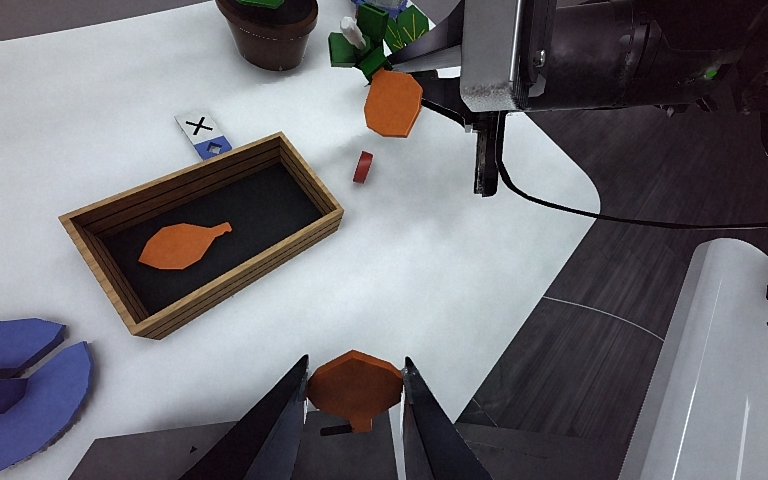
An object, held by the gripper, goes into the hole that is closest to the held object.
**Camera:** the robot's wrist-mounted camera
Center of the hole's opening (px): (345, 429)
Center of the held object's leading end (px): (361, 428)
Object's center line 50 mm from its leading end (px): (353, 366)
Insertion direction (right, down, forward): [0.01, 0.87, 0.49]
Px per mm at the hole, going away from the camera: 2.2
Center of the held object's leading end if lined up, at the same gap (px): (342, 402)
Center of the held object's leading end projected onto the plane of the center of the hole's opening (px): (364, 454)
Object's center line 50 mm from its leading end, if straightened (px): (355, 341)
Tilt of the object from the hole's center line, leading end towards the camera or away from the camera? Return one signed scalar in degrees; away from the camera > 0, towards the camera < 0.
+10
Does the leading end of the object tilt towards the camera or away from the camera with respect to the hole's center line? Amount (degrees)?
Away, 10 deg
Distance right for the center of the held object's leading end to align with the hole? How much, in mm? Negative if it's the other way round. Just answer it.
-7
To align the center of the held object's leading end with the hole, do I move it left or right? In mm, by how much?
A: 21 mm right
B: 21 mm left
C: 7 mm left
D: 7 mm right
C
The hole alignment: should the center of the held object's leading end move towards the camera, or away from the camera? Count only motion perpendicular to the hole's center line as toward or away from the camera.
Away
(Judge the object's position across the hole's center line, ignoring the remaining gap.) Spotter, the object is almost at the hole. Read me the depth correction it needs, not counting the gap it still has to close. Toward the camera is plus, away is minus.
-12 mm
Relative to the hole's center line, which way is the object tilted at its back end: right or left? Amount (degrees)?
Left, 2 deg
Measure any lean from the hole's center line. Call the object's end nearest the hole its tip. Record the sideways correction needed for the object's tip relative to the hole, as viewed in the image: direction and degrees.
Left, 2°
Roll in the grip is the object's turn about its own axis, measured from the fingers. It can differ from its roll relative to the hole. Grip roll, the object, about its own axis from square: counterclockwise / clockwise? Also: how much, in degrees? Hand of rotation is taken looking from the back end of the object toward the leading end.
Counterclockwise, 4 deg
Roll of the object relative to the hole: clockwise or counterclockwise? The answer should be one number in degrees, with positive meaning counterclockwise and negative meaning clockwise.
-3
